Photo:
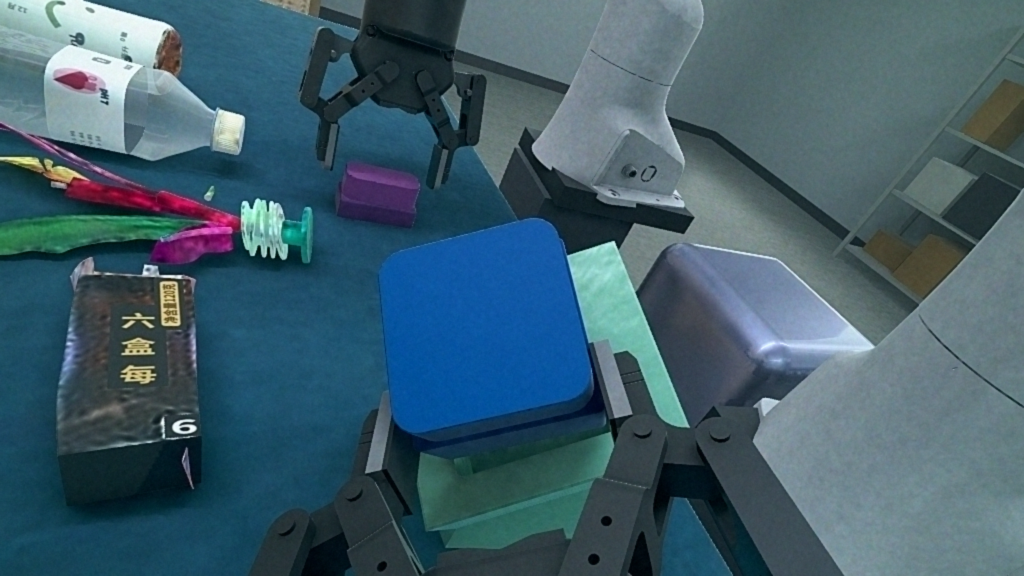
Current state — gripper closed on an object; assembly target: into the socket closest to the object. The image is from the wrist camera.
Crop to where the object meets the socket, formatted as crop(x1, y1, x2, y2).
crop(230, 166, 640, 576)
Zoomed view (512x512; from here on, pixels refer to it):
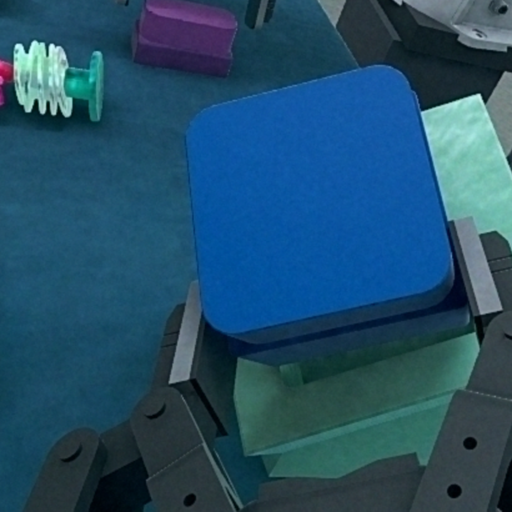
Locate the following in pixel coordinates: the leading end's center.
[349, 247]
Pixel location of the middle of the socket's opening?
[356, 260]
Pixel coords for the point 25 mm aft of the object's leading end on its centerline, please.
[335, 227]
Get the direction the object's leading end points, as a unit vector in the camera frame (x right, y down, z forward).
[0.17, 0.36, 0.92]
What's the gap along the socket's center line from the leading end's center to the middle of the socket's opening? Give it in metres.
0.0065 m
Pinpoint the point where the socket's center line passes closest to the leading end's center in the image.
[353, 256]
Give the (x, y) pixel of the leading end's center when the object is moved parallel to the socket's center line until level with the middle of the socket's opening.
[352, 252]
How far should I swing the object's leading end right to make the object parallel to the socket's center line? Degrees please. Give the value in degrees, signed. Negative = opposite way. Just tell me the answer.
-1
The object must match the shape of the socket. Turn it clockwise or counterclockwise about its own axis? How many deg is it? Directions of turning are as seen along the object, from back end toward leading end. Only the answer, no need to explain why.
5 deg counterclockwise
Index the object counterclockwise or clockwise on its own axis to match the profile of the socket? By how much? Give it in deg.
5 deg counterclockwise
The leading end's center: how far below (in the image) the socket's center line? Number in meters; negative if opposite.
-0.0031
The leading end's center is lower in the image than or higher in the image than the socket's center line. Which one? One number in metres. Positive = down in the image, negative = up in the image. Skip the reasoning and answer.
-0.0031
